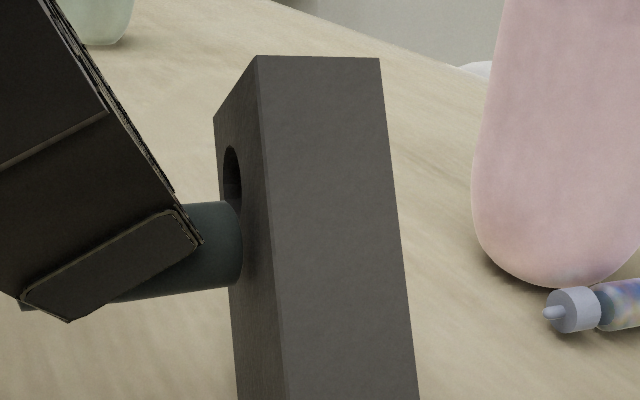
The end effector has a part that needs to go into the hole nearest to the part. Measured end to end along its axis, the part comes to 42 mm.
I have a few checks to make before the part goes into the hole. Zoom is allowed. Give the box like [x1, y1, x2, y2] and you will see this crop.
[80, 70, 410, 400]
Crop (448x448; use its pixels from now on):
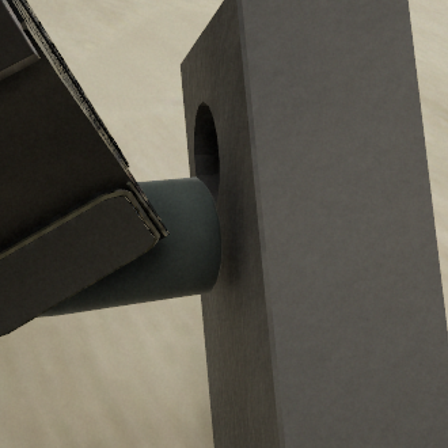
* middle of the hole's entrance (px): (205, 157)
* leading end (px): (205, 234)
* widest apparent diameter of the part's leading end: 116 px
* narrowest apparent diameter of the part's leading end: 37 px
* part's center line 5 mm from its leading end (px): (174, 238)
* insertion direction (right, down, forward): [0.93, -0.06, 0.35]
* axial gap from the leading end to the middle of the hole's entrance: 3.6 mm
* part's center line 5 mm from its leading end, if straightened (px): (173, 237)
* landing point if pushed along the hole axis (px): (227, 232)

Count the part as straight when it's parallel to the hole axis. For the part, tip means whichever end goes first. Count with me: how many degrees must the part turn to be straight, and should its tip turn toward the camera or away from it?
6 degrees, toward the camera.

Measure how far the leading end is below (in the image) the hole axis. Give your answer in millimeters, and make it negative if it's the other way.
12.7

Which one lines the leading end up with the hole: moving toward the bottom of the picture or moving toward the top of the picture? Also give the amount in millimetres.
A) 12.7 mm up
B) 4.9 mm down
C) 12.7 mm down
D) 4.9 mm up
A

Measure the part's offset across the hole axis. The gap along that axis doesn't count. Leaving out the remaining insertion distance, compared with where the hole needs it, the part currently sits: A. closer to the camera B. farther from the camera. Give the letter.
A

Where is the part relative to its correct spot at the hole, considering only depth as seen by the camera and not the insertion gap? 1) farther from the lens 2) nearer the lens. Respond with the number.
2

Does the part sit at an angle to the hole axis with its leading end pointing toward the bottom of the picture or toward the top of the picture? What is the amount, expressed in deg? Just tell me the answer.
up, 1°
